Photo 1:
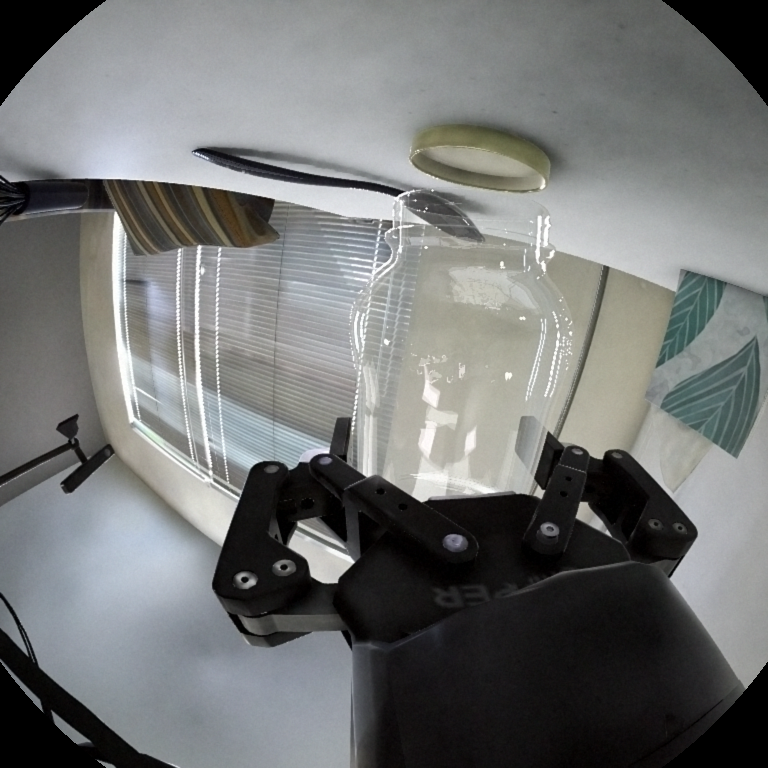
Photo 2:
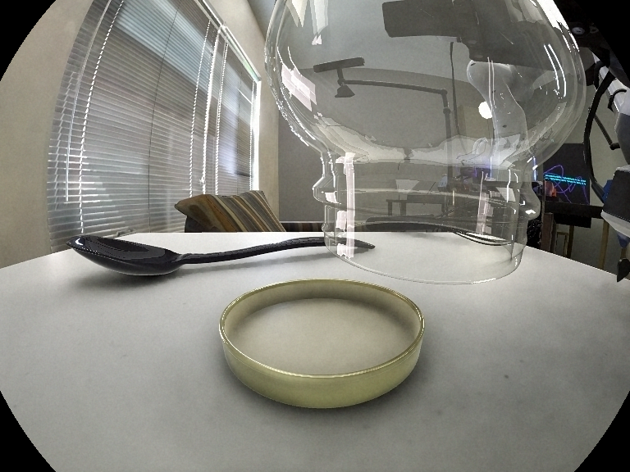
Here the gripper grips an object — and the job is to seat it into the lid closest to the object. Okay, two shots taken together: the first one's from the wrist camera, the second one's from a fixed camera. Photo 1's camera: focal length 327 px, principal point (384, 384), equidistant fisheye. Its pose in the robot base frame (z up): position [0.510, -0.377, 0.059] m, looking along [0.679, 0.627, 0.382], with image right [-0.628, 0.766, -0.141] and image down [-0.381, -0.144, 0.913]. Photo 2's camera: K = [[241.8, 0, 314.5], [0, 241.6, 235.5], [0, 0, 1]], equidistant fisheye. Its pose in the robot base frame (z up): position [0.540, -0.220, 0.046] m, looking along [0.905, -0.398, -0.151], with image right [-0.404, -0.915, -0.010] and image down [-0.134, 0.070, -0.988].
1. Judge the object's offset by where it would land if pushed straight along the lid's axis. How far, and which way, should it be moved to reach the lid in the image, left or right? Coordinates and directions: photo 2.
30 mm left

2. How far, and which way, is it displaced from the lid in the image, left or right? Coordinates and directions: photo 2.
30 mm right

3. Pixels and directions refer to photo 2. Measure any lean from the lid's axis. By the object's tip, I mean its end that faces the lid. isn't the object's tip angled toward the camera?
no
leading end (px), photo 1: (472, 205)
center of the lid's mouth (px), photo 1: (478, 172)
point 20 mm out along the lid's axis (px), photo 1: (472, 211)
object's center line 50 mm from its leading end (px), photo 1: (463, 333)
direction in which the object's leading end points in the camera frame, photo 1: [0.04, -0.94, -0.35]
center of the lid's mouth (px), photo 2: (322, 310)
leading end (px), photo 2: (423, 242)
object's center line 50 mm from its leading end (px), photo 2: (423, 73)
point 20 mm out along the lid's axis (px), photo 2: (321, 250)
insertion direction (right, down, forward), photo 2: [0.01, 0.99, 0.15]
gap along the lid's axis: 23 mm
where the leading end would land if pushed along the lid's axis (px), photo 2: (415, 314)
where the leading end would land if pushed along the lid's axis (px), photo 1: (479, 151)

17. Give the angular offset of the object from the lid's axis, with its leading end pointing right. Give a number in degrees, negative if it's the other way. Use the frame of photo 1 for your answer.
-6

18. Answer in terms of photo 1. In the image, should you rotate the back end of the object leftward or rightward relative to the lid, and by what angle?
Leftward, 6°
